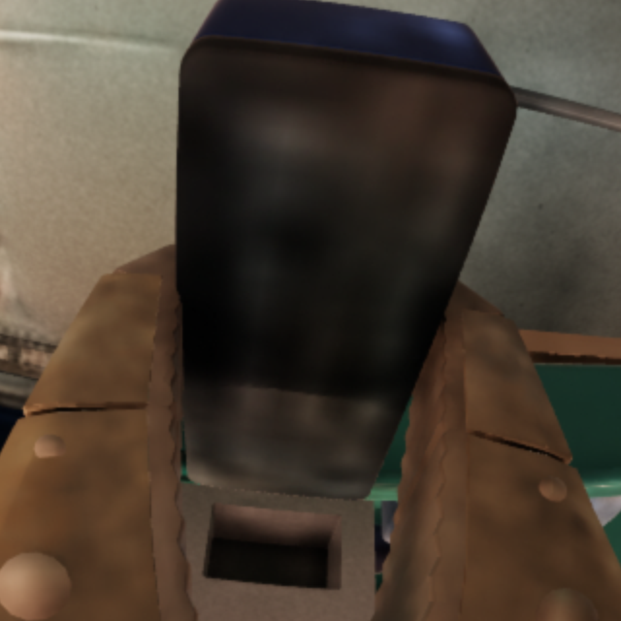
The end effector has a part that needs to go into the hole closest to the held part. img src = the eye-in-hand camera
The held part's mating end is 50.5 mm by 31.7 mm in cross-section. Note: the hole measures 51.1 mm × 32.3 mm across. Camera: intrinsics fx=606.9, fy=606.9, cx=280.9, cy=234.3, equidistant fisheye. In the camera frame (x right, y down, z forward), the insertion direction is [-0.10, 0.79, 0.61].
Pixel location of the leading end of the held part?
(281, 448)
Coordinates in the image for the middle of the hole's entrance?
(274, 546)
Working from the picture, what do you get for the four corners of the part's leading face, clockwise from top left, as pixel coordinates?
(207, 396), (361, 413), (363, 503), (190, 485)
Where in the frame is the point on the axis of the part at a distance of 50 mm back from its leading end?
(302, 334)
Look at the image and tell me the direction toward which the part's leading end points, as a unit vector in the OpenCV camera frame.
[-0.10, 0.78, 0.61]
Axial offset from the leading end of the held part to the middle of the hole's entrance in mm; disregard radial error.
68 mm
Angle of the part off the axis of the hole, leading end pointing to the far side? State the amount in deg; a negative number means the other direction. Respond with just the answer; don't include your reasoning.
+0.5
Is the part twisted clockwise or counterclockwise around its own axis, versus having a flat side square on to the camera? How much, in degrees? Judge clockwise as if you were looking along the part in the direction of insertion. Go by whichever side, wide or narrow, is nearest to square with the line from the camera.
Counterclockwise, 4.8°
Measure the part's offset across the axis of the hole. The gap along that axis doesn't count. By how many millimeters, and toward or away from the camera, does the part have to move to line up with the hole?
2 mm toward the camera.
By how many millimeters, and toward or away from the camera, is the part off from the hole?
2 mm away from the camera.
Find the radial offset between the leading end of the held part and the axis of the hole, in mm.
5 mm
